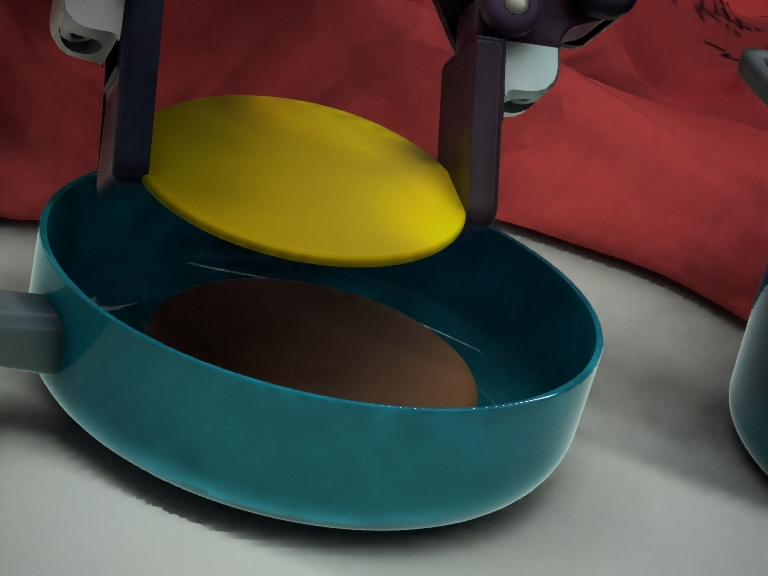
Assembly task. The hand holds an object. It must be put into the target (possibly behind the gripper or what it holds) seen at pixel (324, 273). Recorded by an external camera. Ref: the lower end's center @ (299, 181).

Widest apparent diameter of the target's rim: 561 px
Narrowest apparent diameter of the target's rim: 222 px
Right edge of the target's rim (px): (596, 337)
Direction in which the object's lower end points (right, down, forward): [-0.23, 0.85, 0.47]
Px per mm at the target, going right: 5.1
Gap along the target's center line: 17.2 mm
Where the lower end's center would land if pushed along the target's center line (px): (280, 261)

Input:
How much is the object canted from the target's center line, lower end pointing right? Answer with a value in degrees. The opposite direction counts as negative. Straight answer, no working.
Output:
-0.6

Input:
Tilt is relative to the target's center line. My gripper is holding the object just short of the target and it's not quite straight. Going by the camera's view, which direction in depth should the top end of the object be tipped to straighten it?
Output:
Away from the camera

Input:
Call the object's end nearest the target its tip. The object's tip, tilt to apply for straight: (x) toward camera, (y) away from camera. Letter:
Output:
x

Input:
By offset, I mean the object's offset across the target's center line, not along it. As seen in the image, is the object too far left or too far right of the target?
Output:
Too far left
